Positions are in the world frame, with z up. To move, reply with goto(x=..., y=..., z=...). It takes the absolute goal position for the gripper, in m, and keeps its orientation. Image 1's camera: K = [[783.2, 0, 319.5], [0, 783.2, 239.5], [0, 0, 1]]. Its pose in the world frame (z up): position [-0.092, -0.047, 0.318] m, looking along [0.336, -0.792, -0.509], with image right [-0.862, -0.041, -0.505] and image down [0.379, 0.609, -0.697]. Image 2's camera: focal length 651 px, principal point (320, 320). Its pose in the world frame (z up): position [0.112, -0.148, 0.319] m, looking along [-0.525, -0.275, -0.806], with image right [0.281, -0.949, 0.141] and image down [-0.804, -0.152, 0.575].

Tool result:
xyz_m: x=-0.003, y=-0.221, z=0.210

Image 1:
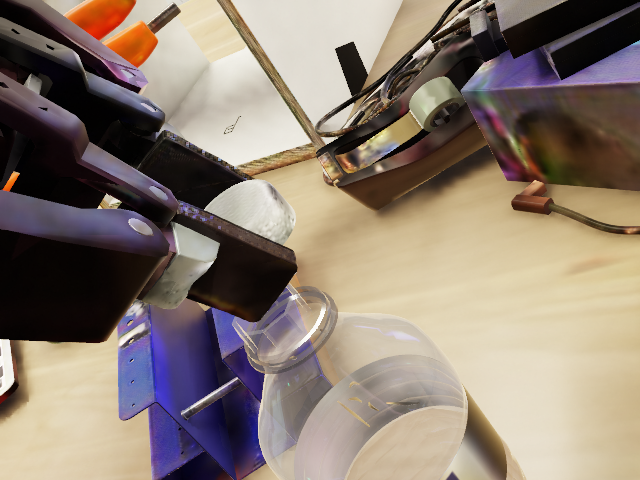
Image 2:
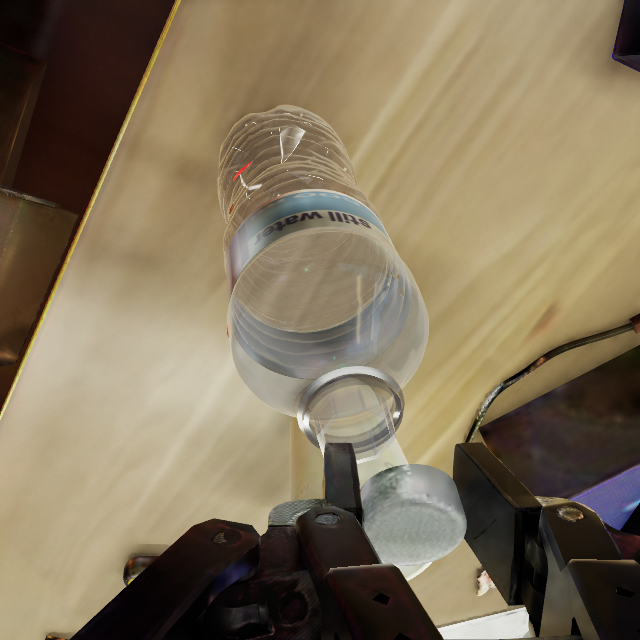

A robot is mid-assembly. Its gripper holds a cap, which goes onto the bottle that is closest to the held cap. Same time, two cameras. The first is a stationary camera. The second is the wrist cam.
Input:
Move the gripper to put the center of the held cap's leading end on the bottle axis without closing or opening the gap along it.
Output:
goto(x=0.002, y=-0.209, z=0.210)
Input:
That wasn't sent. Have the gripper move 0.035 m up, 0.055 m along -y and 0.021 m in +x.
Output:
goto(x=0.018, y=-0.276, z=0.245)
